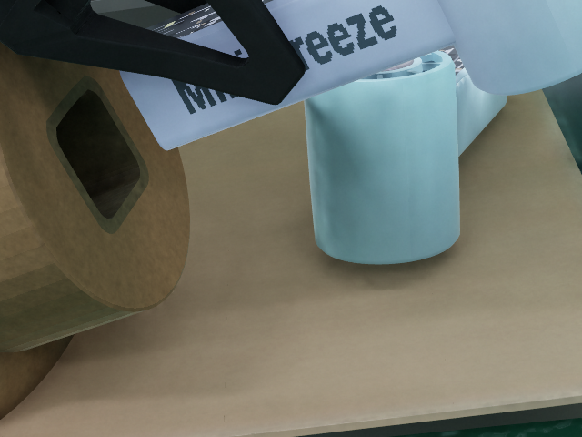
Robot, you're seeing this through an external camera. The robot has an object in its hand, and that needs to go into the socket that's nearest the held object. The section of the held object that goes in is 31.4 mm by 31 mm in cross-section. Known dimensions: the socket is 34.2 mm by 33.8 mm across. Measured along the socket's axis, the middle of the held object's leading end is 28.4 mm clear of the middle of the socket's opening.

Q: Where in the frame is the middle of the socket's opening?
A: (99, 153)
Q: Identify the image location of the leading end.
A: (155, 89)
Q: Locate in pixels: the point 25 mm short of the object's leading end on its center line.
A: (226, 61)
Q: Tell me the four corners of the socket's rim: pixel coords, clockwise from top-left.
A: (91, 83), (144, 172), (107, 225), (50, 132)
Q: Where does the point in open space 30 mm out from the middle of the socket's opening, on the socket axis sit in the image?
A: (179, 122)
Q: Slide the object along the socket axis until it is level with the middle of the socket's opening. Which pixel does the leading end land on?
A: (80, 119)
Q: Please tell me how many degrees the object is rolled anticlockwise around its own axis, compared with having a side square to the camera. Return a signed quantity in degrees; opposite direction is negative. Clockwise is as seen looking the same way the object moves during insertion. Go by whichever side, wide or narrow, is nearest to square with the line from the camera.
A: 17
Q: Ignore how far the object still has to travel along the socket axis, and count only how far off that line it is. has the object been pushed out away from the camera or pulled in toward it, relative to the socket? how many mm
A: pulled in toward the camera, 3.0 mm
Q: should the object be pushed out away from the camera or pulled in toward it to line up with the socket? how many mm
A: pushed out away from the camera, 3.0 mm
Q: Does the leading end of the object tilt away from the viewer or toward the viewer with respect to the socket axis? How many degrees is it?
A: 1 deg toward
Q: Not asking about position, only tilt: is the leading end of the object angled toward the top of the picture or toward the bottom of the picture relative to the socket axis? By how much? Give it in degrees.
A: 0 deg
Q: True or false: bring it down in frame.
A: True
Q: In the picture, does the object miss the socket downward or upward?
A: It misses upward in the picture.
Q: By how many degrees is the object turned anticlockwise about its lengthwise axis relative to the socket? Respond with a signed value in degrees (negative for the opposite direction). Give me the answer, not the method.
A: 1
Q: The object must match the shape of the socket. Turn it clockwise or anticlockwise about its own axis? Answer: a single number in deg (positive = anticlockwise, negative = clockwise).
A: -1
